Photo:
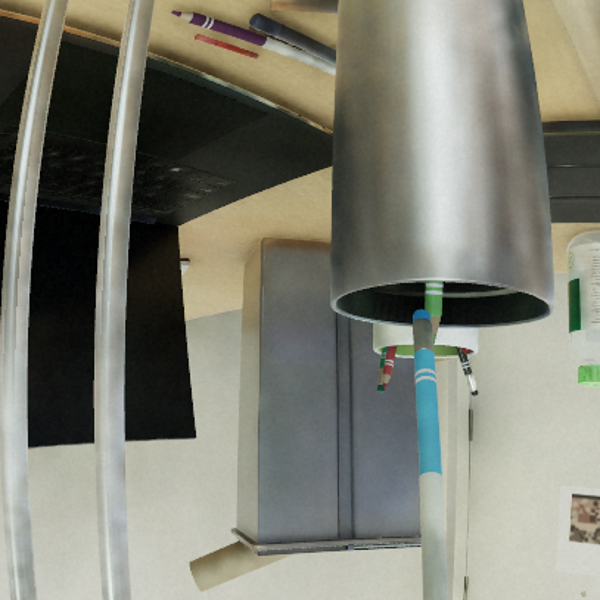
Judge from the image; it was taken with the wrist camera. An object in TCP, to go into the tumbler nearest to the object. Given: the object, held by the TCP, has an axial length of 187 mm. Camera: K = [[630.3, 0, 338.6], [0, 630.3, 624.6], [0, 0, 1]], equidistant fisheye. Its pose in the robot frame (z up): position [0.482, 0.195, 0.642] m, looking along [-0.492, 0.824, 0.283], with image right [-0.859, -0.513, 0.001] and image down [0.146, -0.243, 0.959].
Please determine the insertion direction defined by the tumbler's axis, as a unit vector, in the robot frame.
[0.00, 0.00, -1.00]

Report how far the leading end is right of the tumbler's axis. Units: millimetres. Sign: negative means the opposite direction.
-7.5

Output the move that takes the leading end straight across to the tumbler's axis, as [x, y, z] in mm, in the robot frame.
[-5.9, -4.7, 0.0]

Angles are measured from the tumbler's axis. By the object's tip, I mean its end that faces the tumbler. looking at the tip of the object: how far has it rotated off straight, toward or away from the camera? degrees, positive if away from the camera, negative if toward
+32°

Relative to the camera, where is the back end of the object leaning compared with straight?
Toward the camera

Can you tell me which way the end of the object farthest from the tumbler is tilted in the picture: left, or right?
Right

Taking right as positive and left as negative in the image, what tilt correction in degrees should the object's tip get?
3°

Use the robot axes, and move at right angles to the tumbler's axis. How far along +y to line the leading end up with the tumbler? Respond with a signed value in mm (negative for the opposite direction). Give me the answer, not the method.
-4.7

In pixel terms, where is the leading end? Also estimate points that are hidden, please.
[421, 313]

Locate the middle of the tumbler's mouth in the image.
[442, 308]

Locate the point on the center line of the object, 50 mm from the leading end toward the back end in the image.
[428, 427]

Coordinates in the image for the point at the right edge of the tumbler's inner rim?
[548, 313]

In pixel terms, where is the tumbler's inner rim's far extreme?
[441, 327]

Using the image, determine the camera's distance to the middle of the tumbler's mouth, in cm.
23.3 cm

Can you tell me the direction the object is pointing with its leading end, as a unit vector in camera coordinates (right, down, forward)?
[0.02, -0.96, 0.27]

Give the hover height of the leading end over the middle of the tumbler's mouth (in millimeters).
2.2 mm

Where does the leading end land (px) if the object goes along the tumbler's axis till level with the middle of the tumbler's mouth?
[421, 307]
